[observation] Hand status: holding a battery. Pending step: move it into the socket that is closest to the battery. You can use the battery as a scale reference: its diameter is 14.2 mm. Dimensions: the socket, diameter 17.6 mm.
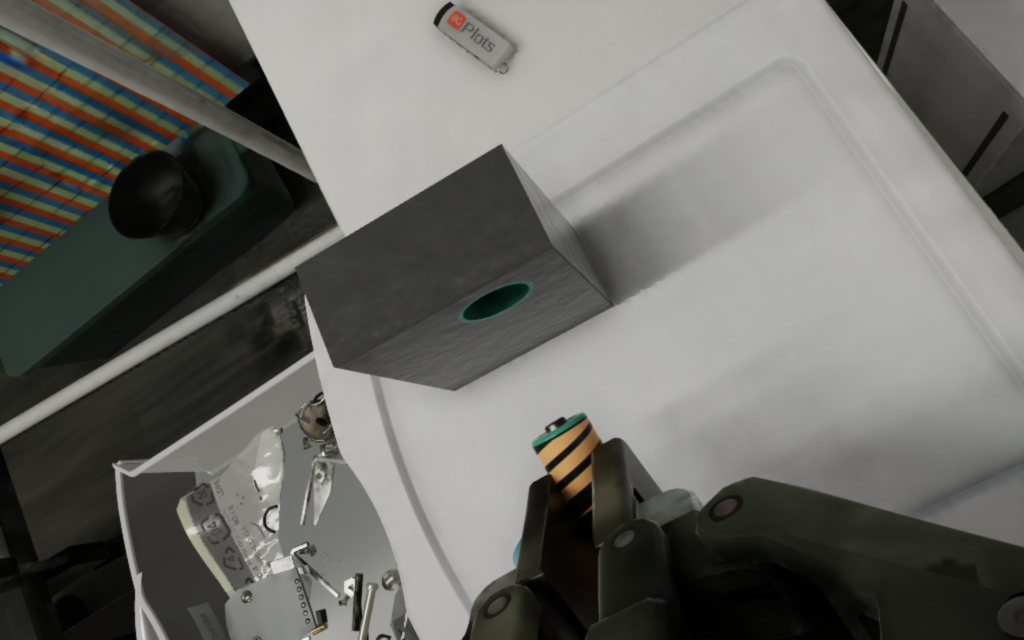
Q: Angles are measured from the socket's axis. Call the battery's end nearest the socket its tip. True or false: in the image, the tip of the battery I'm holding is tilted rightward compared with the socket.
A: False
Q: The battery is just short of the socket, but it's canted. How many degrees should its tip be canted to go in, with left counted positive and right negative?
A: -6°
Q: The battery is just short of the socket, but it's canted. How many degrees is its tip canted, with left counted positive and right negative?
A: +6°
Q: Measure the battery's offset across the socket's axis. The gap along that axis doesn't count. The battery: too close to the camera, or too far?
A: Too close
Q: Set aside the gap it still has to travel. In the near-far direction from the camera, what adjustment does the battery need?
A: Move it farther from the camera.
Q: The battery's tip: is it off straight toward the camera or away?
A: Toward, by 12°.
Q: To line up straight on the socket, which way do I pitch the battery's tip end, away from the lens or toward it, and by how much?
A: Away from the lens, 12°
